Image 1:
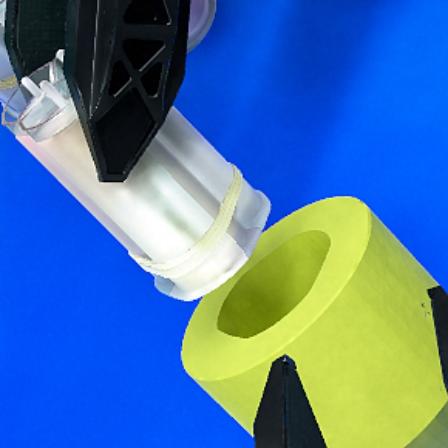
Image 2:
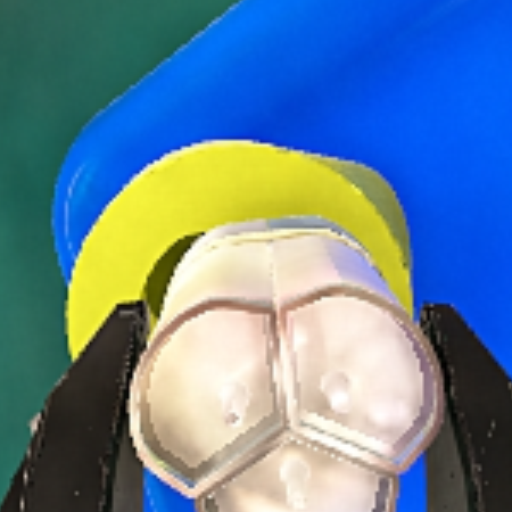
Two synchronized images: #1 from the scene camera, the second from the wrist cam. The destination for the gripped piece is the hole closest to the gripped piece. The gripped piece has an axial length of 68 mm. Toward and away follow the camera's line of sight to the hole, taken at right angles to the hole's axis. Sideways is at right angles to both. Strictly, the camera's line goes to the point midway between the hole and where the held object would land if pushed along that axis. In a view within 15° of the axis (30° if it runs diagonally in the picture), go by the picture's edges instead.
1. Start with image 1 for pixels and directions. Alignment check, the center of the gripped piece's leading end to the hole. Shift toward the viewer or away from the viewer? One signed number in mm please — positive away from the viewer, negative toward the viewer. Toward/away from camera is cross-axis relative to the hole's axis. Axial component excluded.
-4.4

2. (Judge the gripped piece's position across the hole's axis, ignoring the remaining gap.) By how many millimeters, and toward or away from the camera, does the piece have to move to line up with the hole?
4.4 mm toward the camera.

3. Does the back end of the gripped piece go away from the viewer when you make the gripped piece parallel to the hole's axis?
Yes

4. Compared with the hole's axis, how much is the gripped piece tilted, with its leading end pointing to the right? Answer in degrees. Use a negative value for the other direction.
0
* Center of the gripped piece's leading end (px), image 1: (214, 247)
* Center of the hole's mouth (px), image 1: (273, 284)
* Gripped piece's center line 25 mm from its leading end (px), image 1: (153, 185)
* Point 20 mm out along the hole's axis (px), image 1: (225, 235)
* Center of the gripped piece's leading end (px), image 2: (277, 321)
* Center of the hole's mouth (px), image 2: (243, 323)
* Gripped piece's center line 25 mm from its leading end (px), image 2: (281, 352)
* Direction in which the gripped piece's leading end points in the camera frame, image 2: [-0.03, -0.23, 0.97]
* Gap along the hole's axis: 17.7 mm
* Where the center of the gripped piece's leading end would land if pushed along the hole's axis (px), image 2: (269, 303)
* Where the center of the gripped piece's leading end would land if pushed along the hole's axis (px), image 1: (257, 291)

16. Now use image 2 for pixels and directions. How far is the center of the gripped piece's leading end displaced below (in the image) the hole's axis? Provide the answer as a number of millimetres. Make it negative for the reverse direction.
-3.7

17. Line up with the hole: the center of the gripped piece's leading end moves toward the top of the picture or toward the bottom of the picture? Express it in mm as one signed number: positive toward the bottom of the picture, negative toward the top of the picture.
3.7

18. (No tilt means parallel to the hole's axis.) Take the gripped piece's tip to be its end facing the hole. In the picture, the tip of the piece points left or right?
right

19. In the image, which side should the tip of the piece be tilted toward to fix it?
Left

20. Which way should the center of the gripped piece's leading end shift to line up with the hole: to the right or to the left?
Left

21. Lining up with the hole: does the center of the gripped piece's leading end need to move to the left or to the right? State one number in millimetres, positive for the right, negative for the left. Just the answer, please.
-4.9
